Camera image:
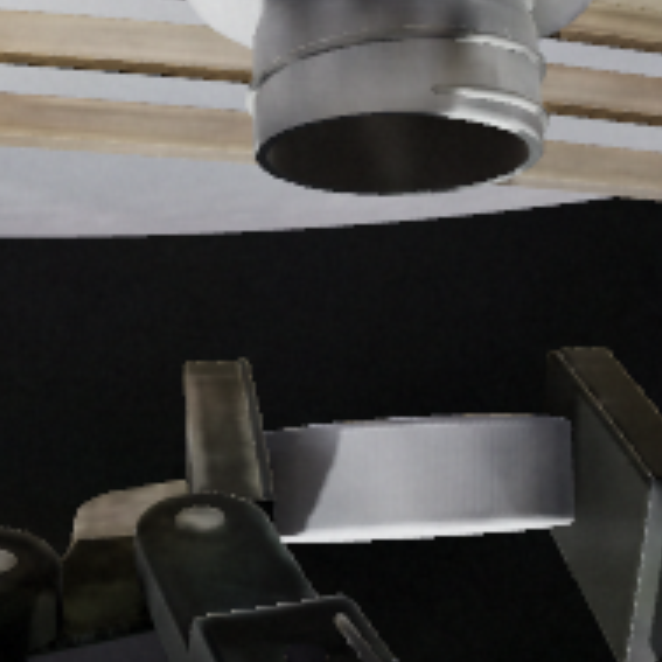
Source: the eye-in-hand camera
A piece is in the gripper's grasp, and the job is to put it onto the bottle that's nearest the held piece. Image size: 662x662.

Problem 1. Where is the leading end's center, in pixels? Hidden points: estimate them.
(402, 435)

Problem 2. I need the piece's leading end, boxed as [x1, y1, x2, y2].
[229, 414, 574, 452]

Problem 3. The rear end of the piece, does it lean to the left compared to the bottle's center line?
no

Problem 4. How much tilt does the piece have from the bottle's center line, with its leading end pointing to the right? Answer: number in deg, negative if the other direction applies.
-3

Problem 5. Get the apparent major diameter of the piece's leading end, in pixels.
345 px

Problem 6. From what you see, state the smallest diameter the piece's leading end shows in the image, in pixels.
32 px

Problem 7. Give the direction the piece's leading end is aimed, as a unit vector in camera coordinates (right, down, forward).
[-0.03, -0.98, 0.21]

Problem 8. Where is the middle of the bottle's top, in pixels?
(399, 157)

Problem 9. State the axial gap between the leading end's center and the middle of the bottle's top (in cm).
3.3 cm

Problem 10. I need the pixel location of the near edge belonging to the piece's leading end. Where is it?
(402, 417)

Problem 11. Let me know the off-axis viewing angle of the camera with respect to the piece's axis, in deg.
85°

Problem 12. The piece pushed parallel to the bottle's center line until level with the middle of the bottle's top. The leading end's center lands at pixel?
(398, 162)
